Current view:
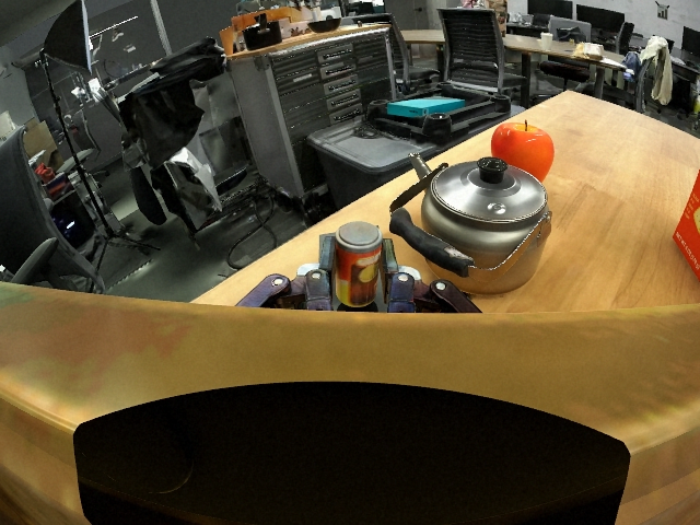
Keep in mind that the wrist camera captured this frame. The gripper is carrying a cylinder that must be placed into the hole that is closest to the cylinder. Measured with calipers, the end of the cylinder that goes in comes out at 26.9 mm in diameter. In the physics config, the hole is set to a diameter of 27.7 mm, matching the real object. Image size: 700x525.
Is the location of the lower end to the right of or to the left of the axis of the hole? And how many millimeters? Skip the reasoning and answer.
2.1 mm right

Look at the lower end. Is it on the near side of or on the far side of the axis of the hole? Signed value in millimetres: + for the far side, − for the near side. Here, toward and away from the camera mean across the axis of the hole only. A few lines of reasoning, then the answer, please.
Lower end at (356, 293), hole at (356, 311)
Gap along the axis ≈ 3.7 mm
Pushed straight in, it lands at (357, 296)
Its miss has a component of 14.6 px to the far side
Scale that way ≈ 1.13 px/mm
Offset = 14.6 / 1.13 = 12.9 mm
Final answer: 12.9
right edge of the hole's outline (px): (377, 307)
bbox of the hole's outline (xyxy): [336, 296, 377, 328]
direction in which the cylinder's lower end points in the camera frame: [-0.02, 0.75, 0.66]
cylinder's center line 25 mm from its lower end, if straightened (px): (350, 266)
